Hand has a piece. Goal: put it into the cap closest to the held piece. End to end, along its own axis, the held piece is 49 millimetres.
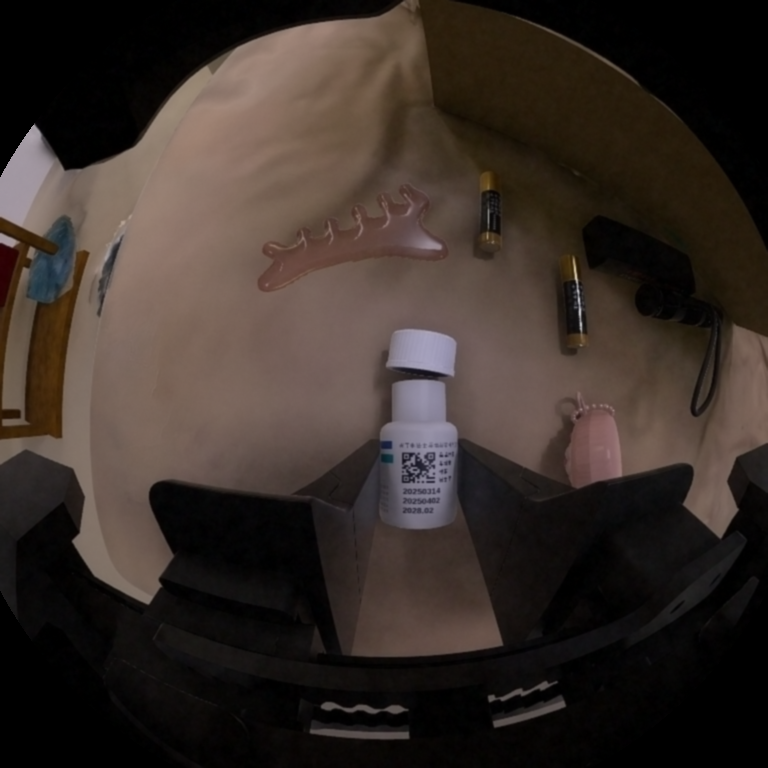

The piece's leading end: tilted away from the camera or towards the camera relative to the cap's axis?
Away
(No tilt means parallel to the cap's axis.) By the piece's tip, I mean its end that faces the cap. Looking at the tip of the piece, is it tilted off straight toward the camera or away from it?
Away
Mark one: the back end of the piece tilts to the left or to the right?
right
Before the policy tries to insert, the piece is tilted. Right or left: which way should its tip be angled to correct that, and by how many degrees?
Right, 9 degrees
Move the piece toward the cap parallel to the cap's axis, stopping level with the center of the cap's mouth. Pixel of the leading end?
(420, 372)
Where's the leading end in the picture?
(418, 385)
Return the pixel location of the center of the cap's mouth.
(419, 372)
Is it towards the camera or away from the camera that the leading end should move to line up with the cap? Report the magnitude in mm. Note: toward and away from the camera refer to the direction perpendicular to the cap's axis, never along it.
Can't tell exactly from this view: somewhere between 8.0 mm towards and 9.0 mm away. A closer look or another angle would help.
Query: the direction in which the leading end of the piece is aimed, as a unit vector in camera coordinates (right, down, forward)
[0.01, -0.98, 0.19]
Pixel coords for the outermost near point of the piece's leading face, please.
(418, 379)
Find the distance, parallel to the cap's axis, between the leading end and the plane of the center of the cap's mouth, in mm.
4.6 mm
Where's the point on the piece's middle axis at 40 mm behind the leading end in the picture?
(418, 497)
